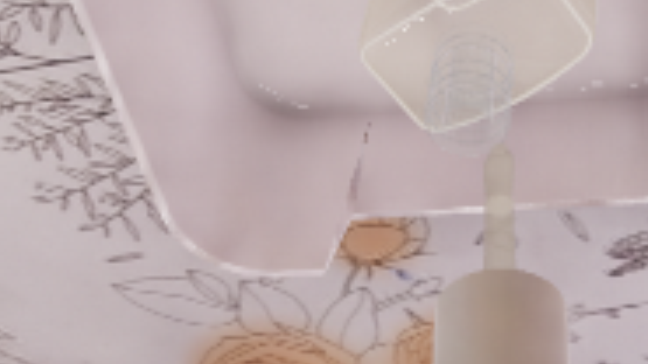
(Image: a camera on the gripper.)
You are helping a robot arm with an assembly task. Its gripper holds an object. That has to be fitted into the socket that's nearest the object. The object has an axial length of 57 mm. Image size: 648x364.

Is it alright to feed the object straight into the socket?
No. Tilt the object's tail end 4 deg left and 3 deg towards the camera, pivoting on its leading end. Shift the object 4.4 mm left. Then push it straight in.
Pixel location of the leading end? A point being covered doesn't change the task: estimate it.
(498, 149)
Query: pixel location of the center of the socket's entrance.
(466, 127)
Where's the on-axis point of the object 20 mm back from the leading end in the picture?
(499, 265)
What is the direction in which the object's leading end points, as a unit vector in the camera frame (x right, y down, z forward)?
[0.00, -0.80, 0.60]
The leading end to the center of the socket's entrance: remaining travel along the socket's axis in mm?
4.6 mm
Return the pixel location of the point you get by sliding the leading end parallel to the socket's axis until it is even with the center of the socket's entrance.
(500, 126)
